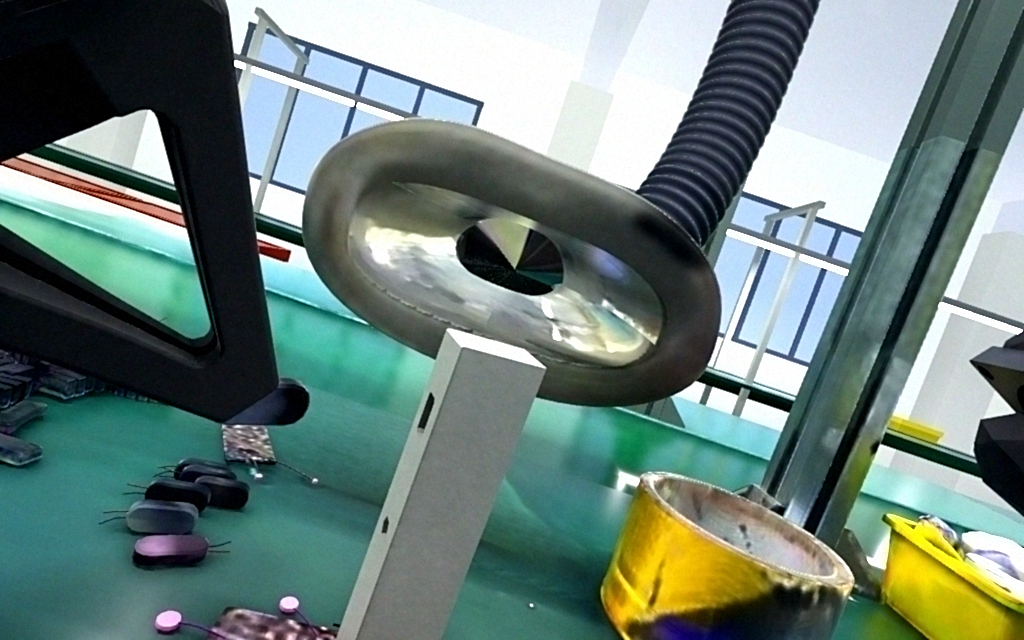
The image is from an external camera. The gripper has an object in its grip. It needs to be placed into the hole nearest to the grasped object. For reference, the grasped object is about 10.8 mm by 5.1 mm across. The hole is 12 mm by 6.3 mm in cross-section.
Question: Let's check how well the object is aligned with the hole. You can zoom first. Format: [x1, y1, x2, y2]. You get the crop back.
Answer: [230, 280, 490, 540]
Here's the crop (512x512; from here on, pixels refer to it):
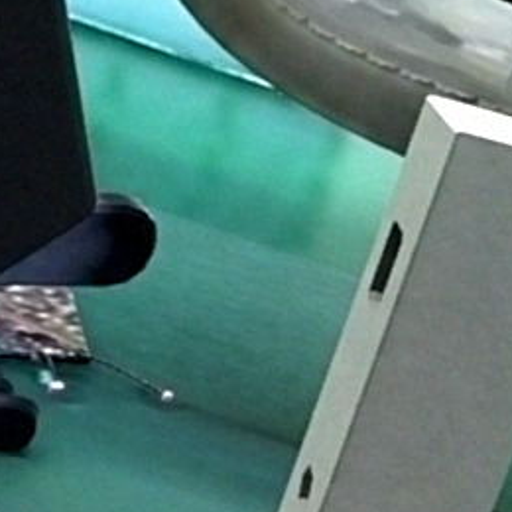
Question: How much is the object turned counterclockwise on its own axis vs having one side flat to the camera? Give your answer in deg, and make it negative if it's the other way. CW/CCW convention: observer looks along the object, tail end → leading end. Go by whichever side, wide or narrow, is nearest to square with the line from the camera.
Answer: -25
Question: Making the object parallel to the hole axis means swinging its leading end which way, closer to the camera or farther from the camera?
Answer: Closer
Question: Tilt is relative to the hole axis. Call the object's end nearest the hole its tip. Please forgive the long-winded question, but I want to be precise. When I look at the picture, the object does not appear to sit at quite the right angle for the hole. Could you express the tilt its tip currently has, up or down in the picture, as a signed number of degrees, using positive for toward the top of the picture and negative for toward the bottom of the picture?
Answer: +8°
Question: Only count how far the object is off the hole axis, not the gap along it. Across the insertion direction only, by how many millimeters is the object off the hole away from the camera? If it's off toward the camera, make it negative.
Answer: +2.2 mm
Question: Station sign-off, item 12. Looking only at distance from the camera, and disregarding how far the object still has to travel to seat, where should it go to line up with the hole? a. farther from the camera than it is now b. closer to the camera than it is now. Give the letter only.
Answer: b
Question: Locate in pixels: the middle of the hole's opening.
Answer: (384, 266)
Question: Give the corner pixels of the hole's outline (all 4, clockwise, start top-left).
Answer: (394, 217), (404, 235), (374, 317), (366, 296)
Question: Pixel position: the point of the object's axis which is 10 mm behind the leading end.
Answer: (65, 237)
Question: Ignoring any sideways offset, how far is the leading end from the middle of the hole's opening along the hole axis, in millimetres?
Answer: 29.5 mm
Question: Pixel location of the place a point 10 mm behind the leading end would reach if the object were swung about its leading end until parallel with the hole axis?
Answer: (64, 224)
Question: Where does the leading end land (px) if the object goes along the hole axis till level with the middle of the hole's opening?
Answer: (375, 285)
